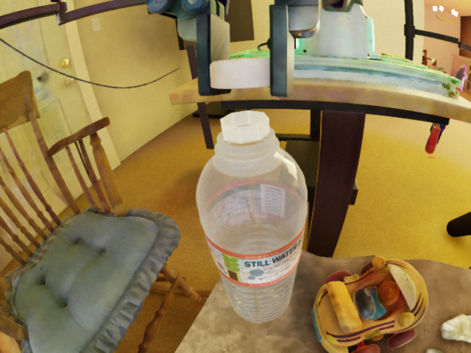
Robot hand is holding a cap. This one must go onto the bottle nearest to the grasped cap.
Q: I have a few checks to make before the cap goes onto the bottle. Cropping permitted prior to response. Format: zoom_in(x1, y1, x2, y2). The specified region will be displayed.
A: zoom_in(170, 40, 300, 170)
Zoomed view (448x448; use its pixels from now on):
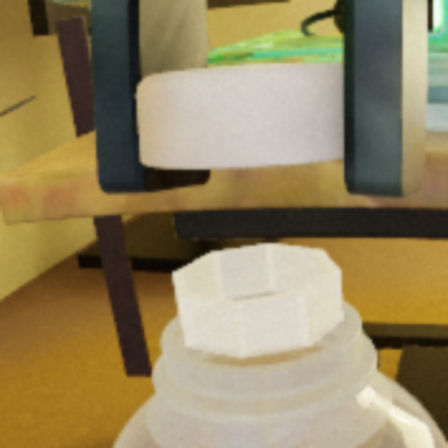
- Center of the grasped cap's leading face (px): (254, 152)
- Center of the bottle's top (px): (254, 270)
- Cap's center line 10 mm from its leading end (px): (249, 74)
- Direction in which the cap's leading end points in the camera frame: [0.07, 0.86, 0.51]
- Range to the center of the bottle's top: 10.3 cm
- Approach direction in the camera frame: [0.12, 0.81, 0.57]
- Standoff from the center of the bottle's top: 16 mm
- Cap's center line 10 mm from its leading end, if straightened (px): (245, 75)
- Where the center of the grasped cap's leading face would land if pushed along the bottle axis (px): (266, 271)
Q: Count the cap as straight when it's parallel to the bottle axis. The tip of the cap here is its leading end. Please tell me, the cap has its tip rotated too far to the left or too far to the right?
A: Too far to the left.
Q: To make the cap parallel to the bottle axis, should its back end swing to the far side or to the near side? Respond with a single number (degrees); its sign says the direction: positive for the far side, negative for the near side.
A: -5
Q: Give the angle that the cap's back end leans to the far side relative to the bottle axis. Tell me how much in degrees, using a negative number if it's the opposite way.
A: +5
